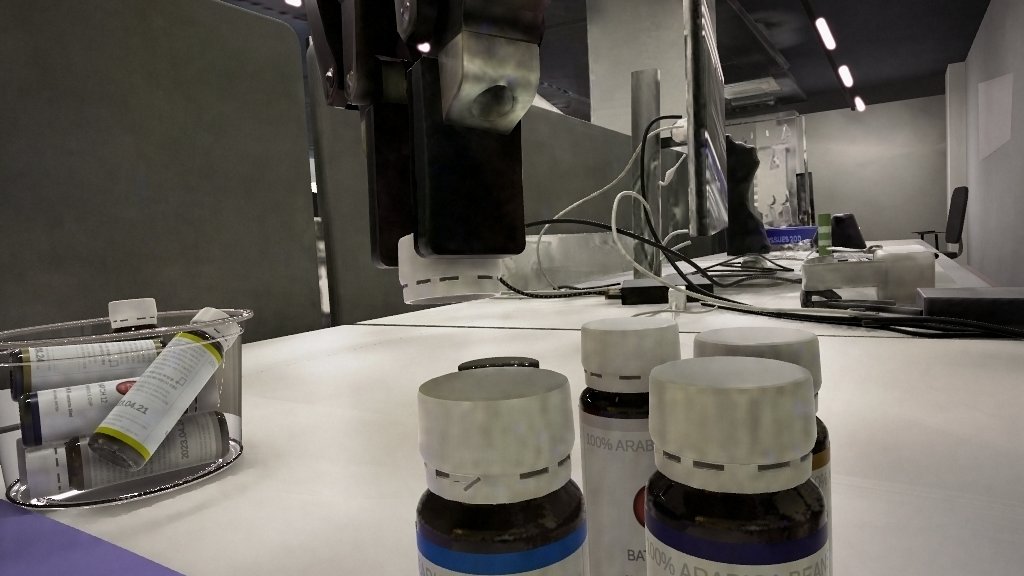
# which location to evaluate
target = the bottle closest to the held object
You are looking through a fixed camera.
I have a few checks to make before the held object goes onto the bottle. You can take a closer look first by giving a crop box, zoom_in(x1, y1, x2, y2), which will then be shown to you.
zoom_in(300, 180, 600, 480)
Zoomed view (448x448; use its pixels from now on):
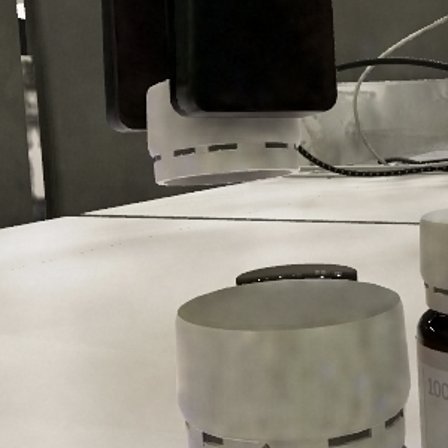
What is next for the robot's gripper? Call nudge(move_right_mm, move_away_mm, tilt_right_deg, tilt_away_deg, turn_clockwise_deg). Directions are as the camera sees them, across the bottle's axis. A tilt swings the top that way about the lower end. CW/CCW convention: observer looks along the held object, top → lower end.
nudge(9.1, 4.9, 1, -9, 0)
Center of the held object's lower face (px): (228, 177)
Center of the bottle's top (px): (296, 274)
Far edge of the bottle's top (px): (294, 264)
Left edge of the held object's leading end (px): (155, 184)
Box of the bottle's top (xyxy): [235, 263, 356, 287]
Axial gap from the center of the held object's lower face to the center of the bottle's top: 16 mm
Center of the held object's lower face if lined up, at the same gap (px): (290, 171)
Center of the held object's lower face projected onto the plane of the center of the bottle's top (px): (235, 285)
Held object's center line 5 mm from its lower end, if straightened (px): (226, 143)
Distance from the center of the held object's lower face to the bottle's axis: 10 mm
